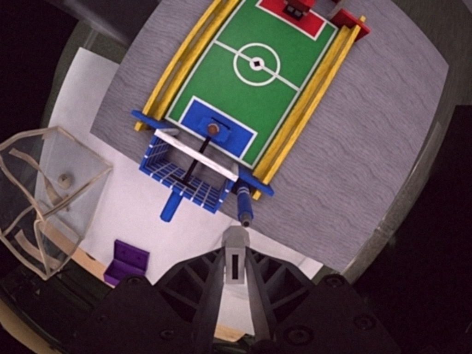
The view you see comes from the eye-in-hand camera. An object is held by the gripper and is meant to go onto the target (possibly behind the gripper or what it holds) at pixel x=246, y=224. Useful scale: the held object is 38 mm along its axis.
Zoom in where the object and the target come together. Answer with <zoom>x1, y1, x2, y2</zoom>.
<zoom>190, 170, 290, 270</zoom>
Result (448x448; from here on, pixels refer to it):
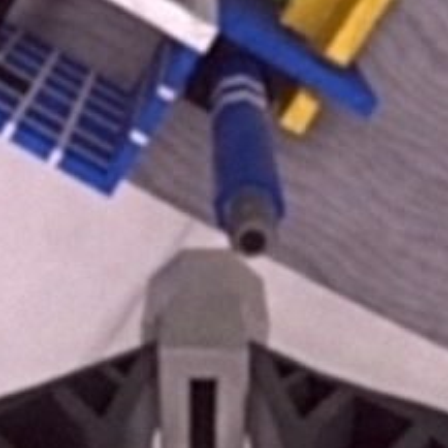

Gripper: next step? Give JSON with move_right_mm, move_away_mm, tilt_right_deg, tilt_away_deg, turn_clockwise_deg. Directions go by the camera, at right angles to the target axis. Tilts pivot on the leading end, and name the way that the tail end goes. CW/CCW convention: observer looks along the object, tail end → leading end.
{"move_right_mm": 7.3, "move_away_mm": 0.3, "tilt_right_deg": 0, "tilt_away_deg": 7, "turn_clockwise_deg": 0}

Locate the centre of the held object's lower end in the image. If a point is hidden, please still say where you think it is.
(206,300)

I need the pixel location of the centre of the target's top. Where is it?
(252,241)

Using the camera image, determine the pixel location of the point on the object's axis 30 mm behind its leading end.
(203,400)

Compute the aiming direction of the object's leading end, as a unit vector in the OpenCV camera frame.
[0.01, -0.11, 0.99]

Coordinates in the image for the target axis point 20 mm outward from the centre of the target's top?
(258,302)

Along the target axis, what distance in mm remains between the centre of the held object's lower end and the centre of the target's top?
19.1 mm

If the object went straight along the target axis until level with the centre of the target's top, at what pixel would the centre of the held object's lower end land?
(206,242)

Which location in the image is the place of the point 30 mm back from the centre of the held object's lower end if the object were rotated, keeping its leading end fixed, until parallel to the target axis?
(205,426)
